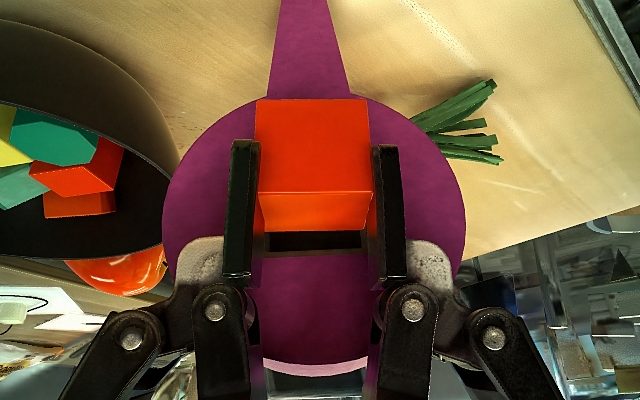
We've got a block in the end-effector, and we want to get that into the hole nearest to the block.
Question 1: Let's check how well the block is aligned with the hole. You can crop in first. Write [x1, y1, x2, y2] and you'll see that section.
[240, 120, 420, 300]
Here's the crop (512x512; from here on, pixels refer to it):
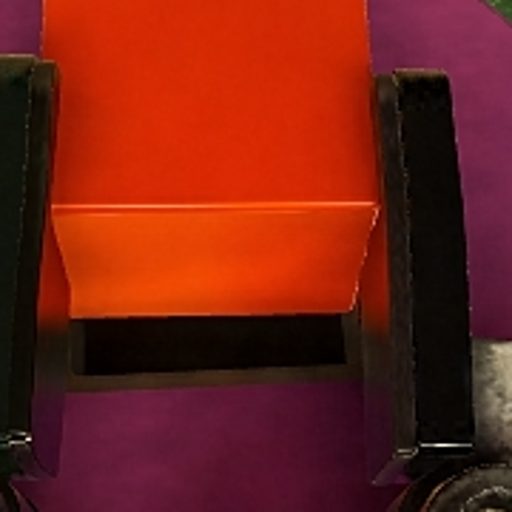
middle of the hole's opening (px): (211, 242)
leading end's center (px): (206, 193)
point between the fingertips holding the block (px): (211, 95)
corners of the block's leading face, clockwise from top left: (71, 81), (336, 77), (353, 316), (62, 320)
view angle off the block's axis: 27°
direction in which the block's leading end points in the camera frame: [-0.02, 0.44, 0.90]
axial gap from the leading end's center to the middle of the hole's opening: 9.1 mm
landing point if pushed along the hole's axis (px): (206, 228)
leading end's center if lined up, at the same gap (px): (211, 207)
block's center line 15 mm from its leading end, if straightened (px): (205, 125)

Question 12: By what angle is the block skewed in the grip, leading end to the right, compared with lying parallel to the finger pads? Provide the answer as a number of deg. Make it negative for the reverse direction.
1

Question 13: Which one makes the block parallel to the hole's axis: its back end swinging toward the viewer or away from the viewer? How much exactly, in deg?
1° away

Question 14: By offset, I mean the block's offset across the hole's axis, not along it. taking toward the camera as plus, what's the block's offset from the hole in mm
-1.9 mm

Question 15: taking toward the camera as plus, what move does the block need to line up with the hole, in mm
+1.9 mm

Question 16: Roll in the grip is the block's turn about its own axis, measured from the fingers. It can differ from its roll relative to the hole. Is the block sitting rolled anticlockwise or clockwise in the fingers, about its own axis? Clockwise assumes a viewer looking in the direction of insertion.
anticlockwise

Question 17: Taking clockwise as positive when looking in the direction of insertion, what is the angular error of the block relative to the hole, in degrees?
2°
